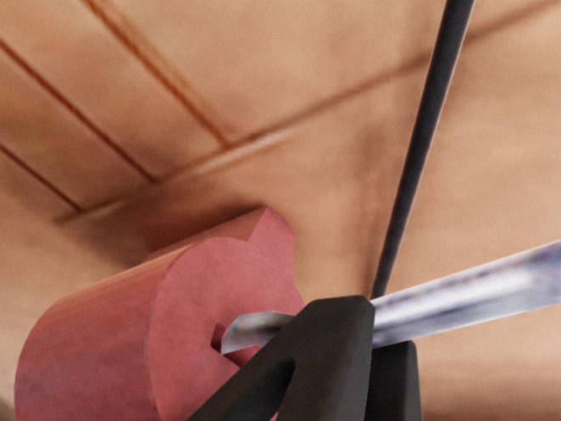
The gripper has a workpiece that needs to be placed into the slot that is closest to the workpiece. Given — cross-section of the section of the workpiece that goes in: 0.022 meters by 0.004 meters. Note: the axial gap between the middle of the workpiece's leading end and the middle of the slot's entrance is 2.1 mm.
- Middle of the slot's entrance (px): (249, 359)
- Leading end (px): (240, 361)
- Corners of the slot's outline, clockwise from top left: (216, 320), (283, 370), (279, 395), (209, 346)
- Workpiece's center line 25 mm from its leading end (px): (321, 339)
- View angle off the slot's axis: 48°
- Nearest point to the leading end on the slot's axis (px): (255, 357)
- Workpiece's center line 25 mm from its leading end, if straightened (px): (334, 343)
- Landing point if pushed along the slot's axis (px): (233, 363)
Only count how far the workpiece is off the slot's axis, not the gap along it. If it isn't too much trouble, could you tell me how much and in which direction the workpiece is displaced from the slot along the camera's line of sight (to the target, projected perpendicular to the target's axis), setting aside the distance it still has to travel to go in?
5.3 mm toward the camera
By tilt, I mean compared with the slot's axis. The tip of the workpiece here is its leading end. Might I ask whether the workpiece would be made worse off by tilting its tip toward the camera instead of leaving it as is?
No
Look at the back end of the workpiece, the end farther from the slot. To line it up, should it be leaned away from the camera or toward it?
Away
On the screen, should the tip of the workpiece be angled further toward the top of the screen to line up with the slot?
Yes
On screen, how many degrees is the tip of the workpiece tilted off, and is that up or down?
3°, down
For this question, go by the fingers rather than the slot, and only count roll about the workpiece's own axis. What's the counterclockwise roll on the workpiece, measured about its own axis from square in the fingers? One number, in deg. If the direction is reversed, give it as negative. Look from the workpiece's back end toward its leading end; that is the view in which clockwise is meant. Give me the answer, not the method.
-1
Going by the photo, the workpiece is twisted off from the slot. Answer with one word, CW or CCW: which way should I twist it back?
CCW
